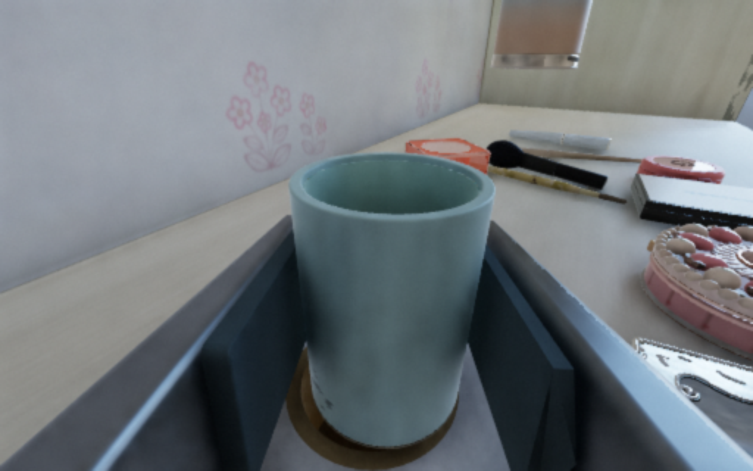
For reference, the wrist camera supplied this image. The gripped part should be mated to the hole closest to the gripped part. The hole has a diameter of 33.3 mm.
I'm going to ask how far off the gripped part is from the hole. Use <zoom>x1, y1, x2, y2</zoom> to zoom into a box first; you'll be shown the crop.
<zoom>160, 51, 580, 471</zoom>
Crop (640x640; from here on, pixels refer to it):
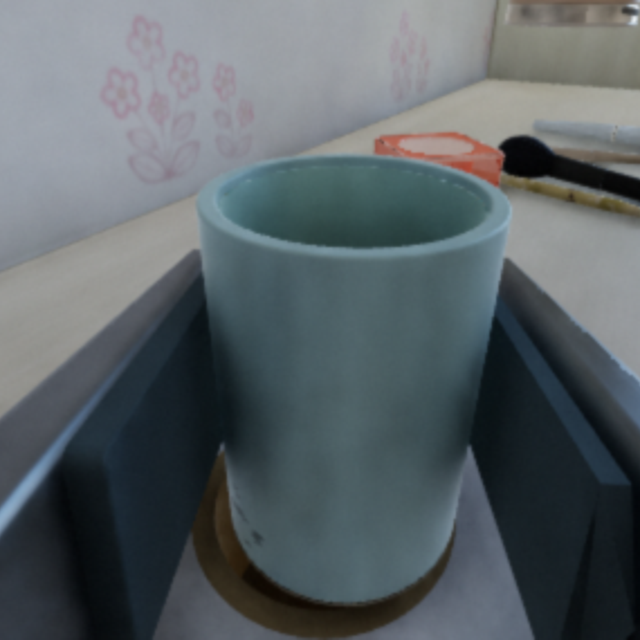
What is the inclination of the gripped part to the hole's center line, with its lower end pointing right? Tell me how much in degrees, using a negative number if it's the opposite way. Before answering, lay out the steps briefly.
Lower end at (342, 499)
30 mm back along its center line: (347, 331)
If it were straight, that would be at (346, 331)
The difference has a component of 1.2 px right
At about 8.21 px/mm, that's 1.2 / 8.21 = 0.1 mm
Its tail end leans asin(0.1 / 30) = 0° that way
So: 0
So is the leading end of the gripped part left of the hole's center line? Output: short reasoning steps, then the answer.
Lower end at (342, 499), hole at (324, 499)
Gap along the axis ≈ 2.6 mm
Pushed straight in, it lands at (341, 510)
Its miss has a component of 18.0 px right
Scale that way ≈ 6.52 px/mm
Offset = 18.0 / 6.52 = 2.8 mm
So: No
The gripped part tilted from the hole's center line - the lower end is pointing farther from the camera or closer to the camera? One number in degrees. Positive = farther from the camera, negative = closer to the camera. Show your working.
If it were straight, the gripped part would be seen about 39° from end-on
It's seen about 39° from end-on
Its tail end leans 39 - 39 = 0°
So: 0
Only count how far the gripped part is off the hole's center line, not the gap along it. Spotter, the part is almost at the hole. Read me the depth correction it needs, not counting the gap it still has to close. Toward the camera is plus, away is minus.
-2.1 mm
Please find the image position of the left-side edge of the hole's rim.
(216, 497)
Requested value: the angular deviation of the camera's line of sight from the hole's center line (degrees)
39°
